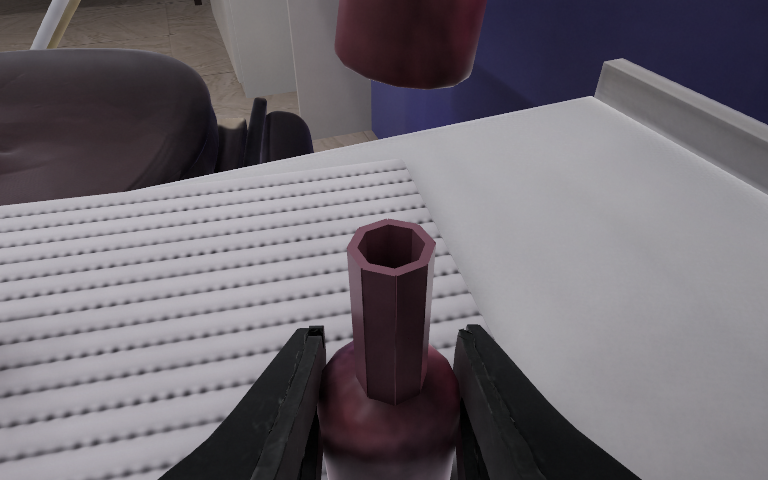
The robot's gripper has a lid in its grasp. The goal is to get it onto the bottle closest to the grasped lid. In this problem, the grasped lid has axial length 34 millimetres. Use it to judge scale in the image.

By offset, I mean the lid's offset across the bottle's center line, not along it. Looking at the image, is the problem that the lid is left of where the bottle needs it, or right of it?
It's right of it.

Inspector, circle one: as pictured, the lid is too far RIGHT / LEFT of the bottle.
Right

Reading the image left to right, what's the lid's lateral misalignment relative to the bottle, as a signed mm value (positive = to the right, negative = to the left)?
+0.9 mm

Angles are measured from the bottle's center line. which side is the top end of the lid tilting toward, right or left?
right

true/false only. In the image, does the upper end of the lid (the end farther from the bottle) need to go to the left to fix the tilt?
true

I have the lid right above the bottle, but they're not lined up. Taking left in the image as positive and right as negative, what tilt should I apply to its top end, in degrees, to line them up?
8°

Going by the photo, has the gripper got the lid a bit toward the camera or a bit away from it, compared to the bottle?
A bit away from the camera, 4.8 mm.

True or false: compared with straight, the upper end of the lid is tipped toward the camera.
False

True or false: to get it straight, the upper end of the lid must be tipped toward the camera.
True

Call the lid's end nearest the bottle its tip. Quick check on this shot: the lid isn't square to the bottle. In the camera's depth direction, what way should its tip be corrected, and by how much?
Away from the camera, 2°
